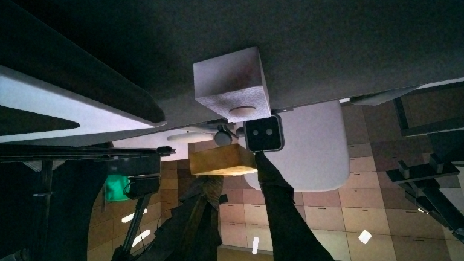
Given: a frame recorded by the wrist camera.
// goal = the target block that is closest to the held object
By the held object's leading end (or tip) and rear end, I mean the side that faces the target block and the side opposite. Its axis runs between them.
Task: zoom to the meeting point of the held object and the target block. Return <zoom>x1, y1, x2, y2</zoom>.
<zoom>170, 100, 270, 200</zoom>
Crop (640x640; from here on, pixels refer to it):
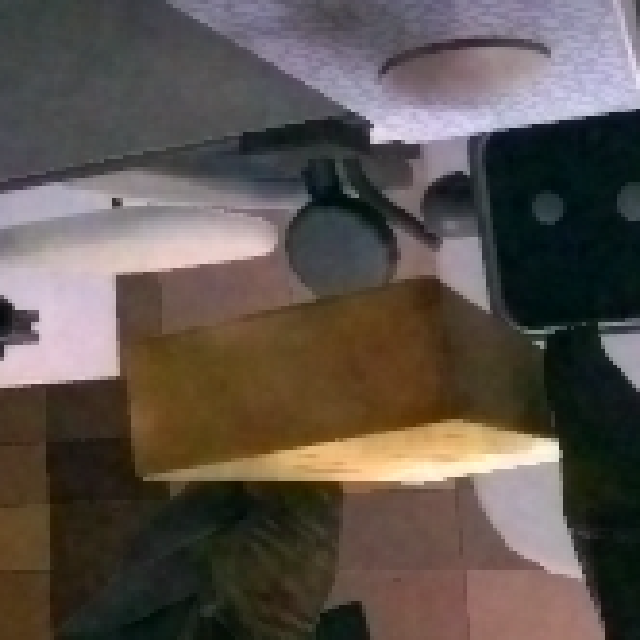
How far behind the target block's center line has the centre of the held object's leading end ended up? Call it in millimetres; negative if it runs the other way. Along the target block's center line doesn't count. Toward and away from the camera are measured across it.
0
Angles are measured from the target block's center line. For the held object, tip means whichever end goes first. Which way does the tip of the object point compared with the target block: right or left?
Left
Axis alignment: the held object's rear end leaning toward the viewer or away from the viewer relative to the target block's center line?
Toward
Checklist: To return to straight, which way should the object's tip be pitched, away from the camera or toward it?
The tip should be pitched 8° toward the camera.
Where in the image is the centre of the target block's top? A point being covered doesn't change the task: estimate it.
(466,75)
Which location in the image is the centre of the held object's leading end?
(417,359)
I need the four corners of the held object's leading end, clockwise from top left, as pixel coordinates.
(113,336), (432,263), (585,371), (409,405)
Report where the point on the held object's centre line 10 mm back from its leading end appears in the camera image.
(432,455)
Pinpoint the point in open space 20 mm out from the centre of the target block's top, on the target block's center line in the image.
(484,257)
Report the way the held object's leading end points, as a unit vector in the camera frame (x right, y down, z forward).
[-0.15, -0.94, 0.31]
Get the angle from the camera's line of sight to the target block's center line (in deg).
74
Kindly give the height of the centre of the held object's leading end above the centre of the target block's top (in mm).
30
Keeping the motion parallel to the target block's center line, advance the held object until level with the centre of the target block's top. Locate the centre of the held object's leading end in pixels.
(393,83)
